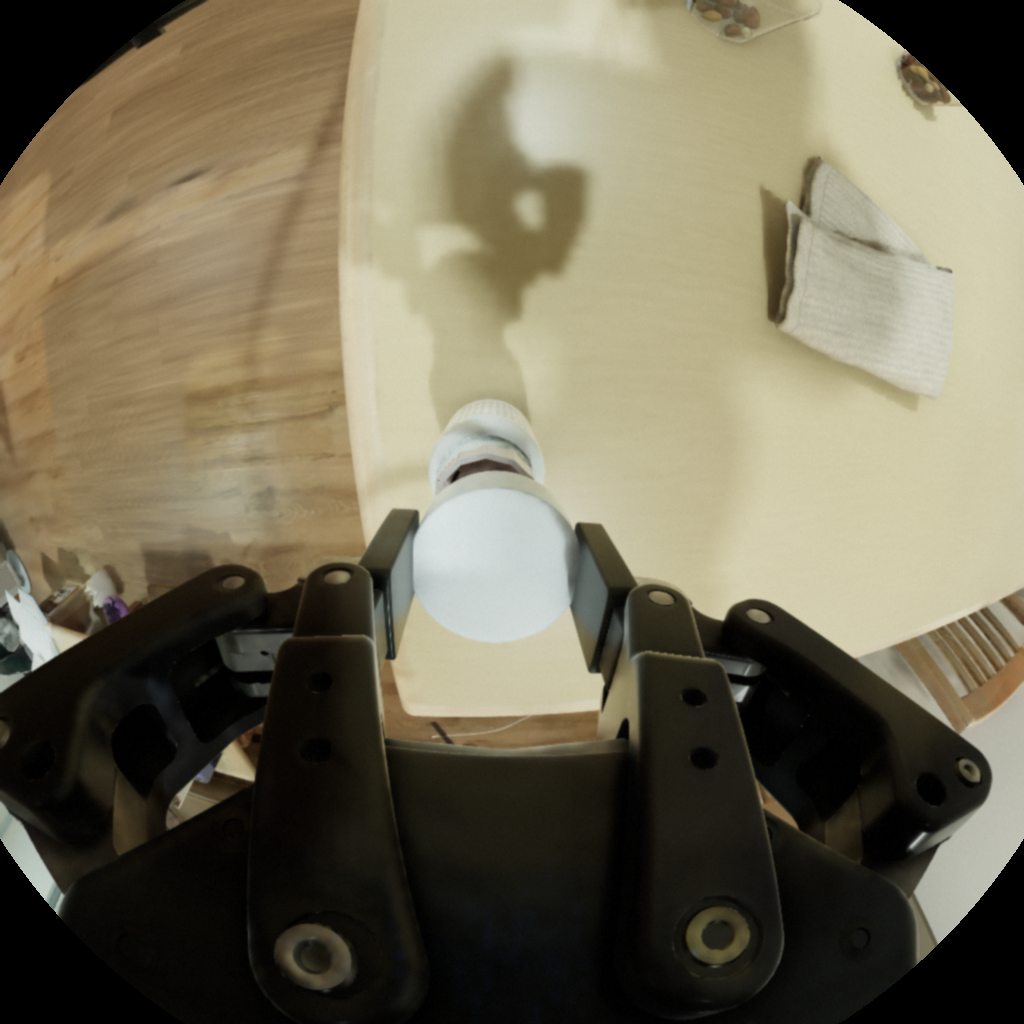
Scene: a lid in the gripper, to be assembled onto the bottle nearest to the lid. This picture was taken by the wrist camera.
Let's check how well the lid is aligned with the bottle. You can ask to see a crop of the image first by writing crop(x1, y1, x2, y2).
crop(370, 390, 600, 620)
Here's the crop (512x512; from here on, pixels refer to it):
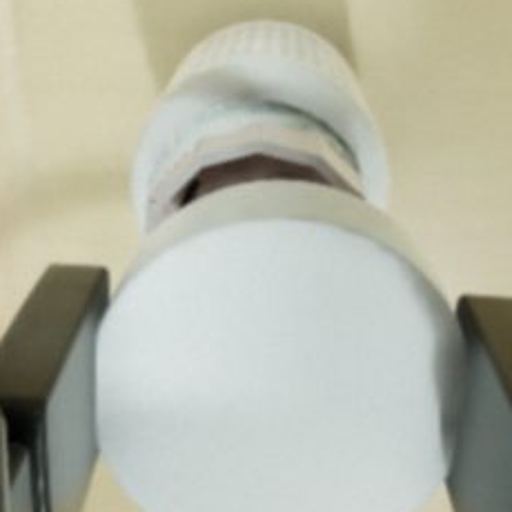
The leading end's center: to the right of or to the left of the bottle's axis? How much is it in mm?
right, 3.2 mm
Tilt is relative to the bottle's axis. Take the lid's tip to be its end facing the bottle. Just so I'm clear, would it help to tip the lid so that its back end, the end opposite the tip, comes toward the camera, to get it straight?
No
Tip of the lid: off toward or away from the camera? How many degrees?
Away, 4°
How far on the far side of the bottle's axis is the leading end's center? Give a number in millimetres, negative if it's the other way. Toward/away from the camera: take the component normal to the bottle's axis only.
0.1
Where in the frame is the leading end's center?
(280, 347)
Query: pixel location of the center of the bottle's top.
(259, 257)
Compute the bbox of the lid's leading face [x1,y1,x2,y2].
[109, 179, 450, 494]
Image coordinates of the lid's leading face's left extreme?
(109, 342)
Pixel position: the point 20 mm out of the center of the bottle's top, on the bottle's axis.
(256, 311)
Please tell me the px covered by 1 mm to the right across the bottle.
6.3
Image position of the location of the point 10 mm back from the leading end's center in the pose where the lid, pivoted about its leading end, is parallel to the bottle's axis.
(280, 386)
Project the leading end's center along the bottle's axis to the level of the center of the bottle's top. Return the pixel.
(279, 257)
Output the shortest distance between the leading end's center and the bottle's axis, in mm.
3.2 mm
